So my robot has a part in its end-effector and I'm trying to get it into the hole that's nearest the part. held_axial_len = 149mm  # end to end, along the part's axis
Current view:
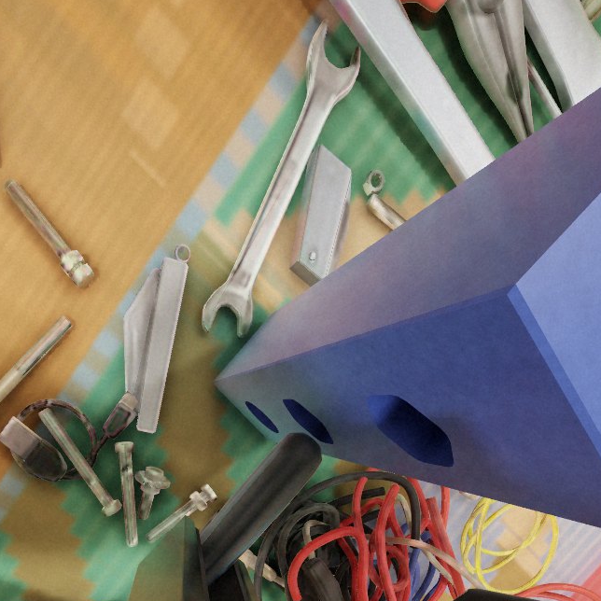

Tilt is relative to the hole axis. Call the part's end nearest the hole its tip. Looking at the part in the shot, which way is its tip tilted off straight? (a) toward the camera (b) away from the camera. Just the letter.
b
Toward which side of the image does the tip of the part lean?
Left
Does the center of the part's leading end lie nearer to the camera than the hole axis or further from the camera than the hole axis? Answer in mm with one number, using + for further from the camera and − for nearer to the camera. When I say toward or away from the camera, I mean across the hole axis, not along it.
-4.0
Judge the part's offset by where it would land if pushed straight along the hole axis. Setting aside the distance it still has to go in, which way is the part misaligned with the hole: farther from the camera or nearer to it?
Nearer
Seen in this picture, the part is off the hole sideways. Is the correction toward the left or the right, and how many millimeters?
Toward the left, 4.6 mm
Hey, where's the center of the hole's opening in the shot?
(307, 421)
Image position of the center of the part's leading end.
(311, 440)
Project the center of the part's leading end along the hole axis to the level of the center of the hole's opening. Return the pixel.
(321, 429)
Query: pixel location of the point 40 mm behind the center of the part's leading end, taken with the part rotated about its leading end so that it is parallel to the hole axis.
(222, 536)
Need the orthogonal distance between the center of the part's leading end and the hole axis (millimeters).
6.1 mm
